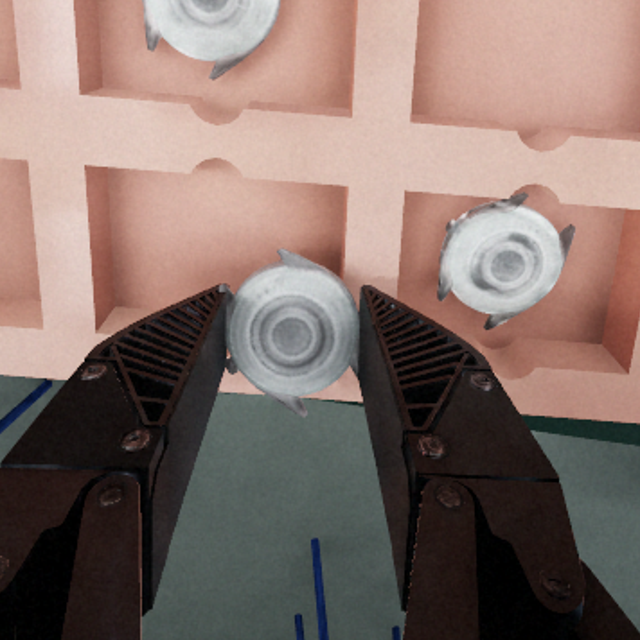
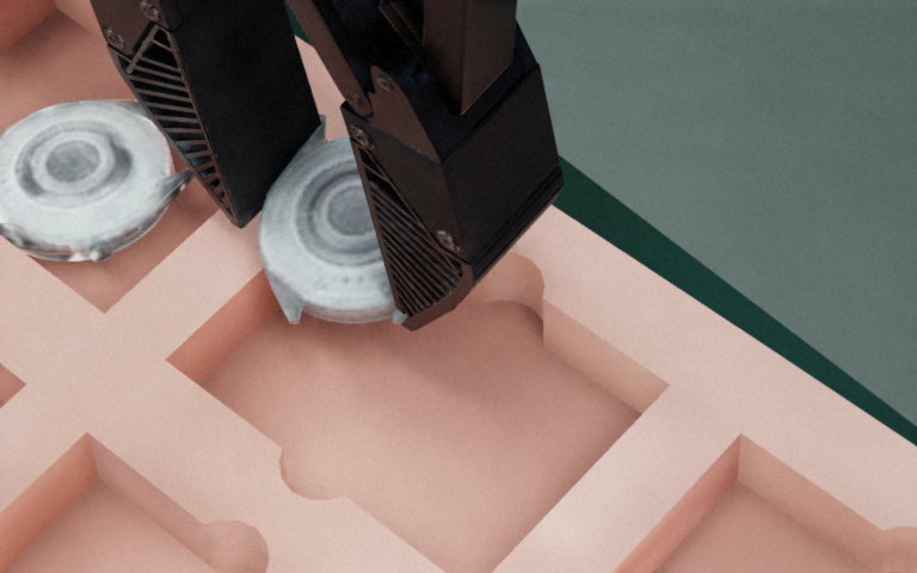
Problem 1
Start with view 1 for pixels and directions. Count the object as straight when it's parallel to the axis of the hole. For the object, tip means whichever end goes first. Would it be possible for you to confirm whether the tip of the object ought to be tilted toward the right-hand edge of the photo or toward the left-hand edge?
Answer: It ought to be tilted toward the left-hand edge.
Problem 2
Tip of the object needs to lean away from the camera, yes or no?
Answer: No
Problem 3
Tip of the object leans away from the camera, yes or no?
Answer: Yes
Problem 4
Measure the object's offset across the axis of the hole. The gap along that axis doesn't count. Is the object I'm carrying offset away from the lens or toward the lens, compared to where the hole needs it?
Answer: It's offset away from the lens.
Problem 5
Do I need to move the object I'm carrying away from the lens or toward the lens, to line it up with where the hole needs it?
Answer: I need to move it toward the lens.
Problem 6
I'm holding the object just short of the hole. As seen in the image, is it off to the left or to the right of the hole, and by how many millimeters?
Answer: To the right, 28.0 mm
